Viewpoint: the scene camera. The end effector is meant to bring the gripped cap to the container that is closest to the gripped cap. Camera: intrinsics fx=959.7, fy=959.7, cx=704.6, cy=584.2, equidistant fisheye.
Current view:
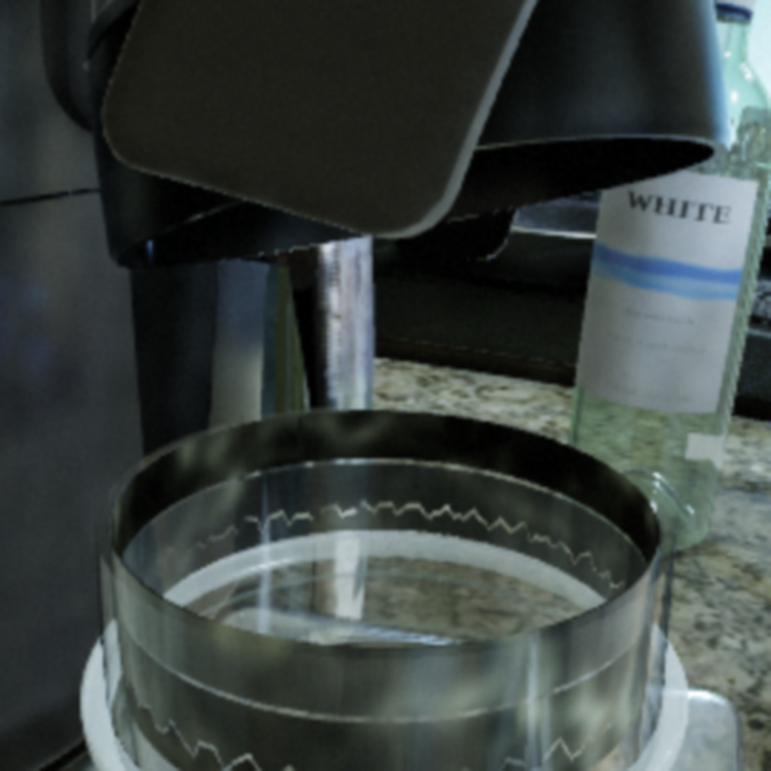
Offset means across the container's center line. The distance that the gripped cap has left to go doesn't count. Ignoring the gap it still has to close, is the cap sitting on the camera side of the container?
No
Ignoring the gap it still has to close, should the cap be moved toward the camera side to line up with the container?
Yes
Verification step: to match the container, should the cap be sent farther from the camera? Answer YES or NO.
NO
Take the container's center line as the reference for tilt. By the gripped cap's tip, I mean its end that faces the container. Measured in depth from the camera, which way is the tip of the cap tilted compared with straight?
Toward the camera
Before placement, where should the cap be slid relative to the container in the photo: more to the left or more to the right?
It should be slid more to the left.
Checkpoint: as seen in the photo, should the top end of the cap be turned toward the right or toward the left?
right
